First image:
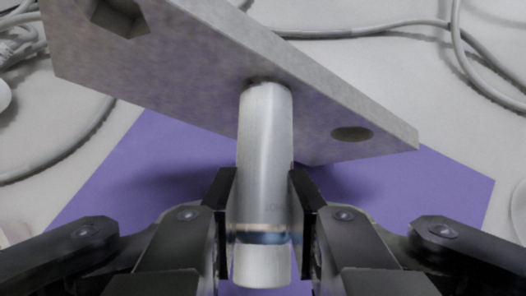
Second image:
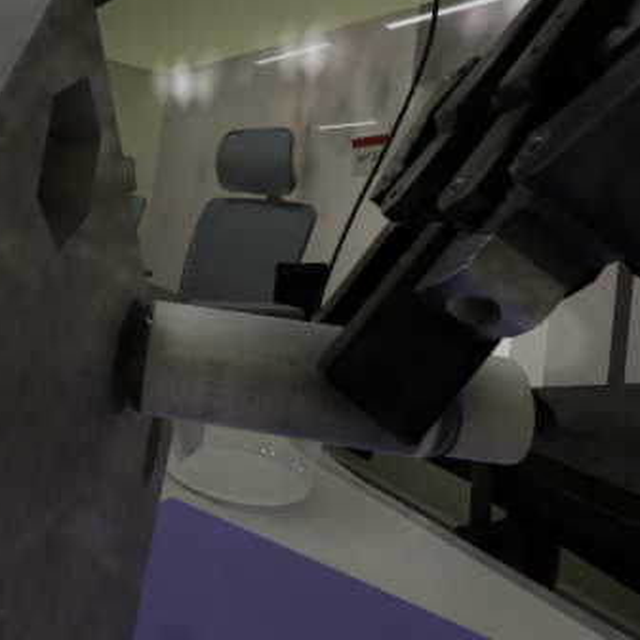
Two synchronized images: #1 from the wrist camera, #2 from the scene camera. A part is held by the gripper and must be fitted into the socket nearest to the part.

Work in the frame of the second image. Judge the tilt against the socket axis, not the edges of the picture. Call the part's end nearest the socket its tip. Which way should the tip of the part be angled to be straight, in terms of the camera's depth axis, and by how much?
Away from the camera, 6°
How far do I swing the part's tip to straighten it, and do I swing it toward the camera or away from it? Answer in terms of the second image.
6°, away from the camera
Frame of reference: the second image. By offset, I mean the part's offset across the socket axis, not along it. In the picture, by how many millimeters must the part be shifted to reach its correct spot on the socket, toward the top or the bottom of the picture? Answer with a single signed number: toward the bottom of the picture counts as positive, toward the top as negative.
+0.6 mm
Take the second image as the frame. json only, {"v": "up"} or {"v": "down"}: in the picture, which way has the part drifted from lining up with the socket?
{"v": "up"}
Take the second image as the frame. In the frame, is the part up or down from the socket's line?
It's up from the line in the frame.
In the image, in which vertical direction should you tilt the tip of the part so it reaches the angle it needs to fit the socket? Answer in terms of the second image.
Up
